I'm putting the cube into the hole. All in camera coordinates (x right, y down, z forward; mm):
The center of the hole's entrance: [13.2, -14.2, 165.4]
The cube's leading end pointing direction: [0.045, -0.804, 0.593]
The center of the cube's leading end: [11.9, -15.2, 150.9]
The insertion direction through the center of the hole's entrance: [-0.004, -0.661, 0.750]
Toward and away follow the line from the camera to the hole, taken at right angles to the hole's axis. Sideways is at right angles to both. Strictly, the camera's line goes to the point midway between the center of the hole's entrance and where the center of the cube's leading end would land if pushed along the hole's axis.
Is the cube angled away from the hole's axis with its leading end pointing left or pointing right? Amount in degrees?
Right, 4 degrees
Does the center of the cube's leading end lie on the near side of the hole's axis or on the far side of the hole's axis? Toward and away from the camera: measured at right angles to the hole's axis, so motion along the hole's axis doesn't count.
Near side
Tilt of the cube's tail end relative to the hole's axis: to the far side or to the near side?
Far side
